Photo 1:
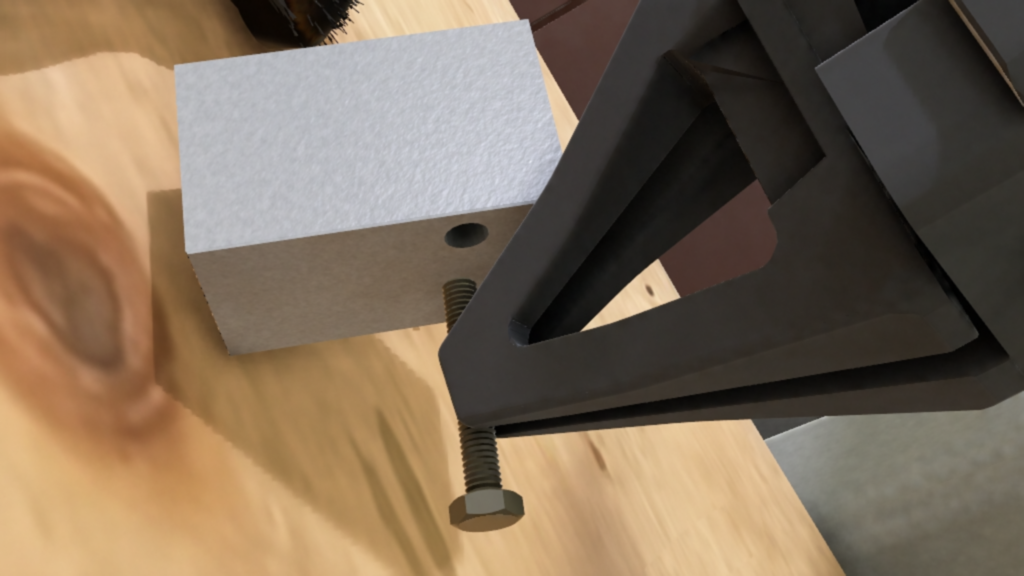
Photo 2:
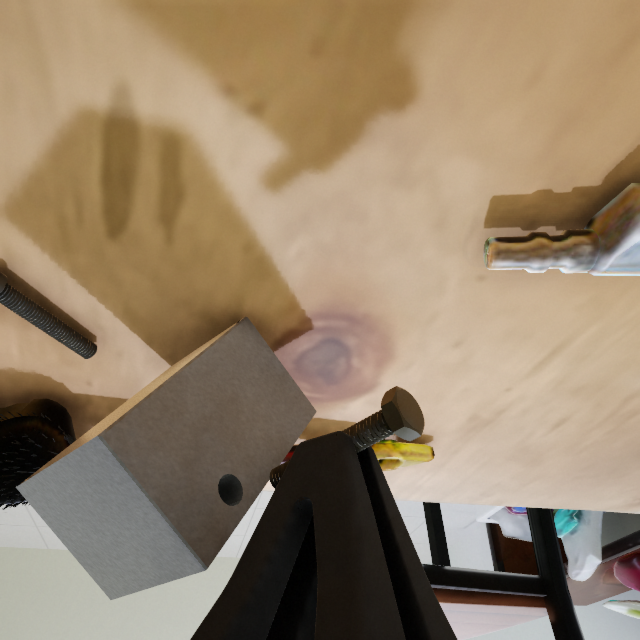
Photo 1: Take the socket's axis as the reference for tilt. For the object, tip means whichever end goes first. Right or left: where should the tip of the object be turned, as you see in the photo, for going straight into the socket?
left
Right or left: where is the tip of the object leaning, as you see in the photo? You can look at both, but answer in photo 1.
right
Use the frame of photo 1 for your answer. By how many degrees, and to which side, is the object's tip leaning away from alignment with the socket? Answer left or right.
3 degrees, right
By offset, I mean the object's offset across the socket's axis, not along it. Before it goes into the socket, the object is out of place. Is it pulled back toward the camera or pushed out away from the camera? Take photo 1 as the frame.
Pulled back
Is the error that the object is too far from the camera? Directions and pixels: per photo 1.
No
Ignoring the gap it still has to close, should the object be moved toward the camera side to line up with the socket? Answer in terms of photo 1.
No
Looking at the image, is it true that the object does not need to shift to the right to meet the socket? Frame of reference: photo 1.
No
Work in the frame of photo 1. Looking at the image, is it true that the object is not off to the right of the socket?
Yes
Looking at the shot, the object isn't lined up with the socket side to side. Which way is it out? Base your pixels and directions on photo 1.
Left
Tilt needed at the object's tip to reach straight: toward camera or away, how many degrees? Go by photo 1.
Away, 3°
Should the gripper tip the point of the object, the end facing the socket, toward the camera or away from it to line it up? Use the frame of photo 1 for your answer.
Away from it
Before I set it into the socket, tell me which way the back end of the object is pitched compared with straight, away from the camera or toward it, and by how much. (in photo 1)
Away from the camera by 3°
